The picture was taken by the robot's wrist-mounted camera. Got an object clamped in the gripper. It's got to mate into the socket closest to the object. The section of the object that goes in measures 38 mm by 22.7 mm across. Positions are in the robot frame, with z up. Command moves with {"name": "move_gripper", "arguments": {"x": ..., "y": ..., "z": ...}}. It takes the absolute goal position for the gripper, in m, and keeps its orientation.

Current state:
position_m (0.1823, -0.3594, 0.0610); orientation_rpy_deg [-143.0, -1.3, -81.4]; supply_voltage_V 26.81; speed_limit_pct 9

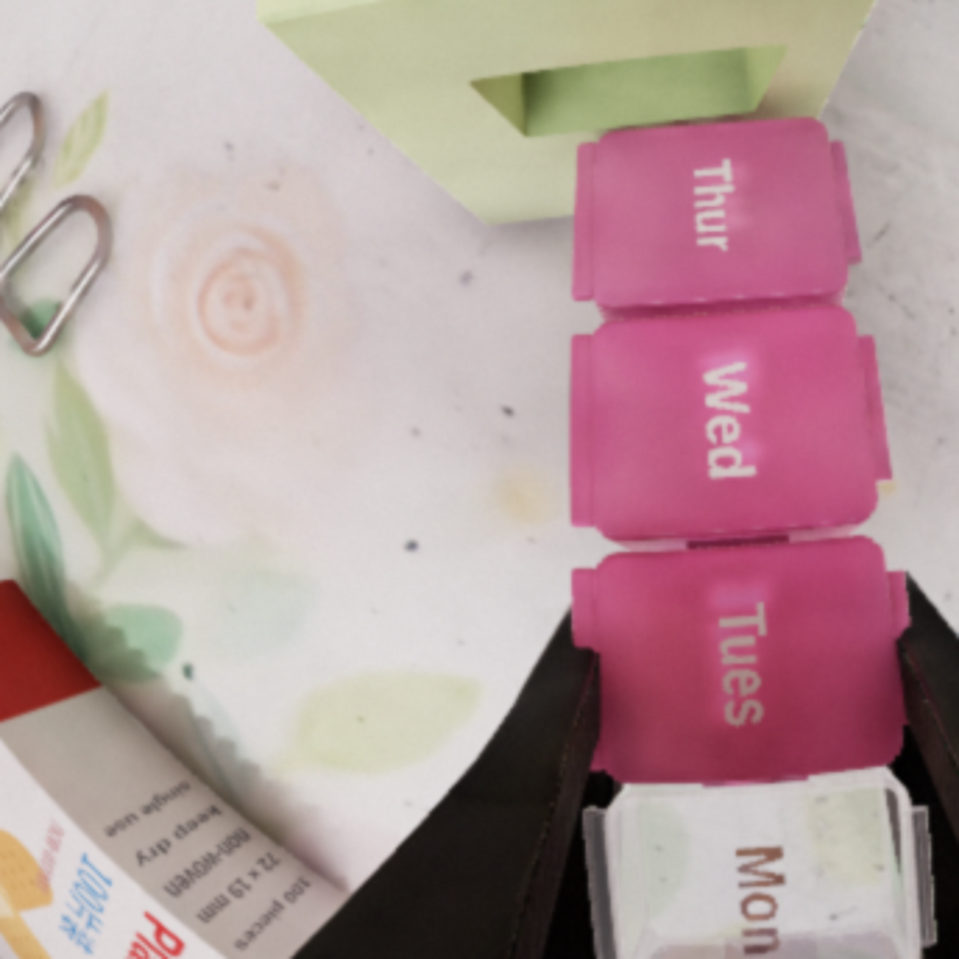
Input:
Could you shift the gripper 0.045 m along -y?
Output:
{"name": "move_gripper", "arguments": {"x": 0.1823, "y": -0.4044, "z": 0.0610}}
